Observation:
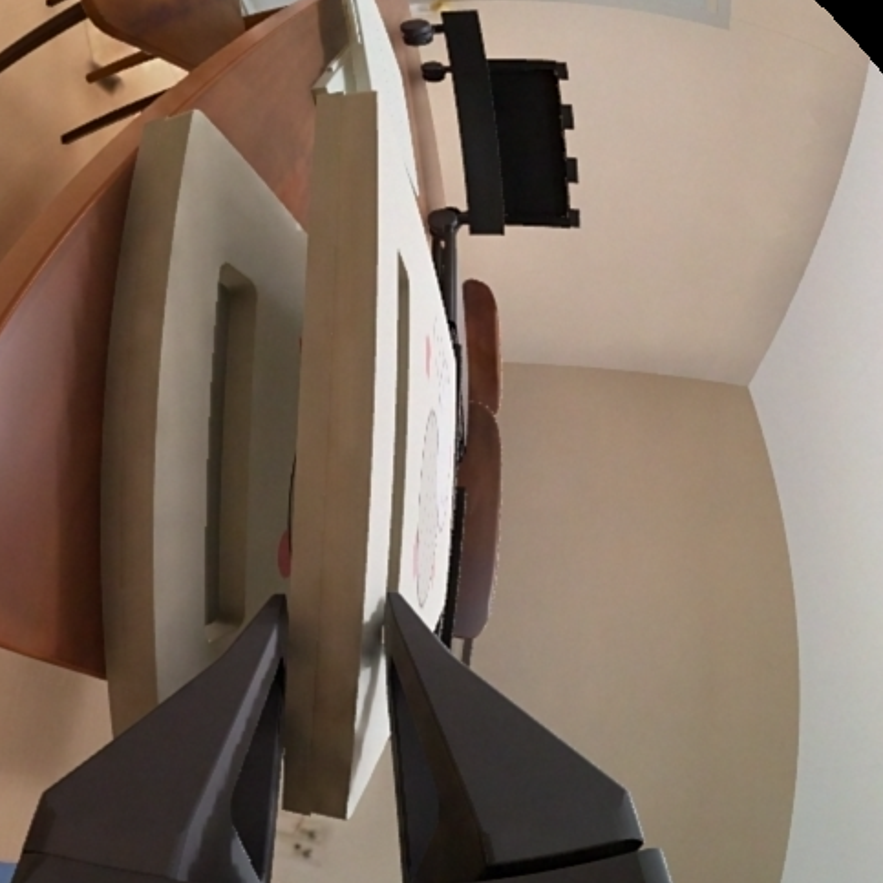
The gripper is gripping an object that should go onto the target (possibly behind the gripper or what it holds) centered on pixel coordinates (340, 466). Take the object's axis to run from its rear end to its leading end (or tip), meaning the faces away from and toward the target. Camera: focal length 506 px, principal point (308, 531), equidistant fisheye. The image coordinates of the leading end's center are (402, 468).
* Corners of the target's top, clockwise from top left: (195, 101), (396, 354), (386, 595), (168, 810)
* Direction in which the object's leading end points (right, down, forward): [-0.94, -0.07, 0.33]
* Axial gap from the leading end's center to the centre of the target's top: 26.8 mm
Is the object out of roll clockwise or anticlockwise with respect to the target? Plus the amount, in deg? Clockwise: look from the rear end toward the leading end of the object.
Clockwise, 2°
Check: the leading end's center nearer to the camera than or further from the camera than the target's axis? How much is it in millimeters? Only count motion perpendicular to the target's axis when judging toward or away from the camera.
Hard to tell from this view: somewhere between 3.0 mm further and 16.0 mm further. A closer look or another angle would help.
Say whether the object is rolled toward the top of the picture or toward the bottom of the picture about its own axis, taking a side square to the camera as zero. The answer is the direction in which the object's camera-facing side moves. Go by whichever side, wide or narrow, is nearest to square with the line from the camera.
Up
